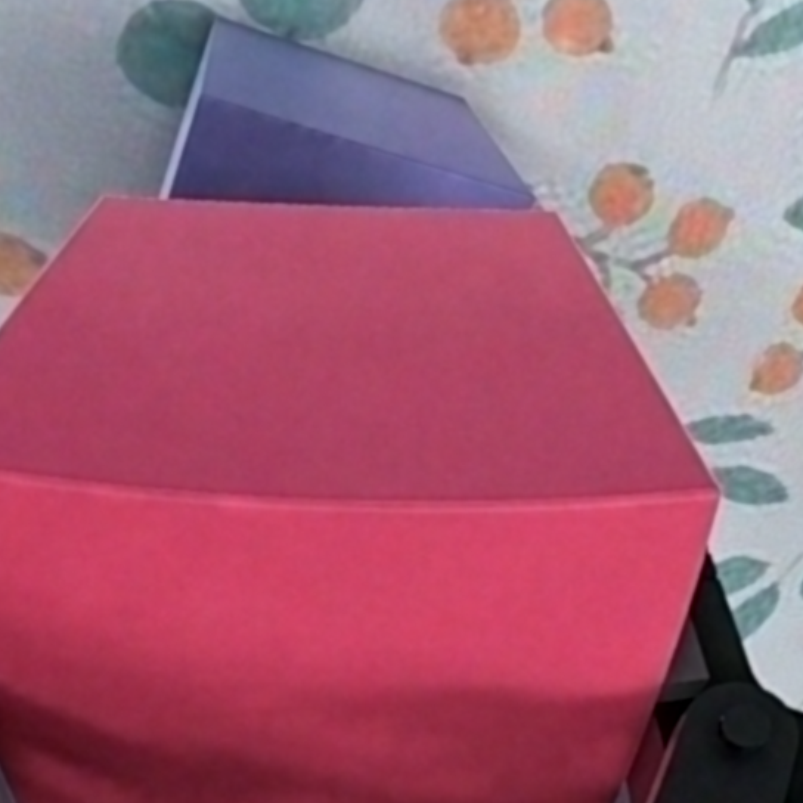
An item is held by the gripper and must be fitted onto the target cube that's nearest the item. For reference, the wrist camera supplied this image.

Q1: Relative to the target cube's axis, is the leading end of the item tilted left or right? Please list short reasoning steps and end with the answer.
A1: Leading end at (324, 403)
50 mm back along its center line: (311, 622)
If it were straight, that would be at (354, 638)
The difference has a component of 39.6 px left
At about 8.46 px/mm, that's 39.6 / 8.46 = 4.7 mm
Its back end leans asin(4.7 / 50) = 5° that way, so its leading end points right
Final answer: Right
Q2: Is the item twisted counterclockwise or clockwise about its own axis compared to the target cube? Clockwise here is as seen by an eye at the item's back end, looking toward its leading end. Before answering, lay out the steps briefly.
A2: Across its leading end, its midline runs from (115, 390) to (534, 405)
Matched to the target cube, that would run from (120, 335) to (517, 456)
So it's rolled about 18° counterclockwise
Final answer: Counterclockwise
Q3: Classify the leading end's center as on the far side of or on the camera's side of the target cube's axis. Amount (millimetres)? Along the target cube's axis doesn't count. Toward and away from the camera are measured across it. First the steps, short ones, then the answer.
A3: Leading end at (324, 403), target cube at (317, 301)
Gap along the axis ≈ 41.2 mm
Pushed straight on, it lands at (310, 284)
Its miss has a component of 17.2 px towards the camera
Scale that way ≈ 4.21 px/mm
Offset = 17.2 / 4.21 = 4.1 mm
Final answer: 4.1 mm to the camera's side
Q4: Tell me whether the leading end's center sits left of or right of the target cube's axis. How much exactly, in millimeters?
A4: 1.0 mm left
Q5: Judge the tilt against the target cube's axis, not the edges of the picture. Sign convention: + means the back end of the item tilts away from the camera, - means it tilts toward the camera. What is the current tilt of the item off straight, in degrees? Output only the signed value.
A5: -4
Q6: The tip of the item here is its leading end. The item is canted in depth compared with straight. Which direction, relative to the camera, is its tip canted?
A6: Away from the camera
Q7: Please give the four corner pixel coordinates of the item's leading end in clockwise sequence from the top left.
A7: (101, 194), (558, 209), (511, 559), (133, 546)
